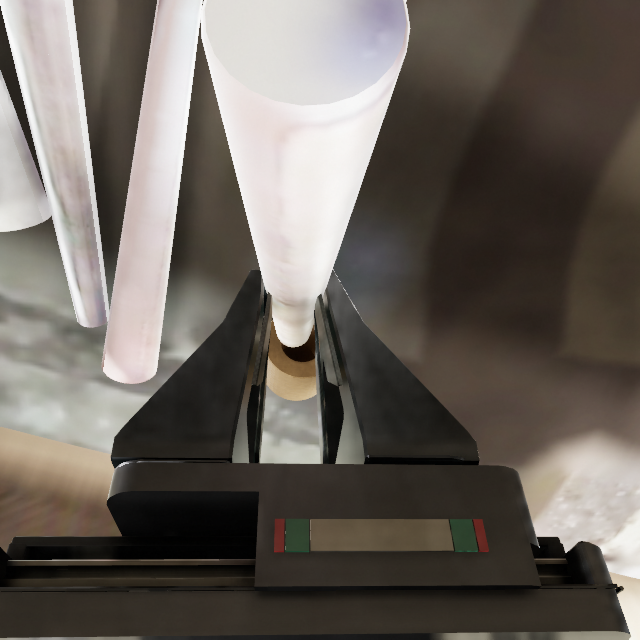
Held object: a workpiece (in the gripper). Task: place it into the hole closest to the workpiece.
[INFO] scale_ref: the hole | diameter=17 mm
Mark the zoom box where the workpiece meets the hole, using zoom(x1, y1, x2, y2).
zoom(190, 220, 370, 400)
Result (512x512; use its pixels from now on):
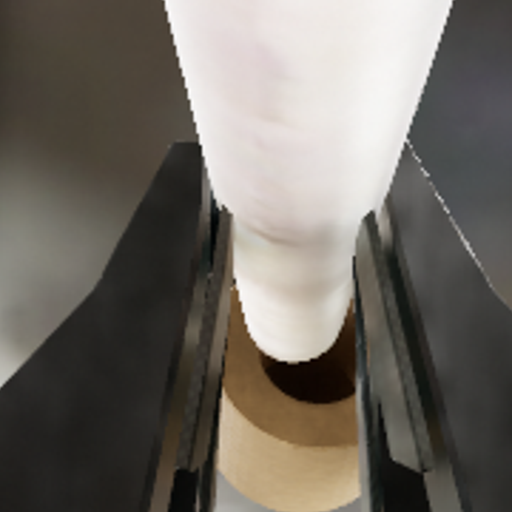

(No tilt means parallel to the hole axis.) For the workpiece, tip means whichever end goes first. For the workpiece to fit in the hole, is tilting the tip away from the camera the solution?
No

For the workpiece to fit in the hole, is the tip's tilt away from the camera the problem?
Yes

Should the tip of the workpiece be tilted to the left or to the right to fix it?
The tip should be tilted to the left.

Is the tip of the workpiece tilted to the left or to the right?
The tip is tilted to the right.

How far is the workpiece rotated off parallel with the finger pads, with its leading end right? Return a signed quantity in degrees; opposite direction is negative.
1

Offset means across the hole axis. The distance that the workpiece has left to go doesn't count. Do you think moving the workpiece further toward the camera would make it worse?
No

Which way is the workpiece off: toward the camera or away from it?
Away from the camera, 1.0 mm.

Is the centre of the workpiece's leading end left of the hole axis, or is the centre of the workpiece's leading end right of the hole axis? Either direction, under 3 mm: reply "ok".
Left

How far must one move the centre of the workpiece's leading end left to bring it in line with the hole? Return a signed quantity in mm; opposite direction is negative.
-4.2

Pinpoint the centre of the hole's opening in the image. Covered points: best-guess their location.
(318, 346)

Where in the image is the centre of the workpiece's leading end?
(294, 315)

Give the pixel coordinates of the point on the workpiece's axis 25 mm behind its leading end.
(296, 271)

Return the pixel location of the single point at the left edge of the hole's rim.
(258, 334)

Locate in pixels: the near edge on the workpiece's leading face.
(284, 362)

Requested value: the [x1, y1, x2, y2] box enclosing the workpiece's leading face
[246, 269, 342, 363]

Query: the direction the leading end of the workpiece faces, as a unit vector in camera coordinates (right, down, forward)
[-0.05, 0.23, 0.97]

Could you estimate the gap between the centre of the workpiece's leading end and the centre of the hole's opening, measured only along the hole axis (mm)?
6.6

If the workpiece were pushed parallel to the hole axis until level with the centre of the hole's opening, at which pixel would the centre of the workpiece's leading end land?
(291, 334)

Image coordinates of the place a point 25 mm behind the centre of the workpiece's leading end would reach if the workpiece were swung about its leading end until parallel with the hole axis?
(309, 236)
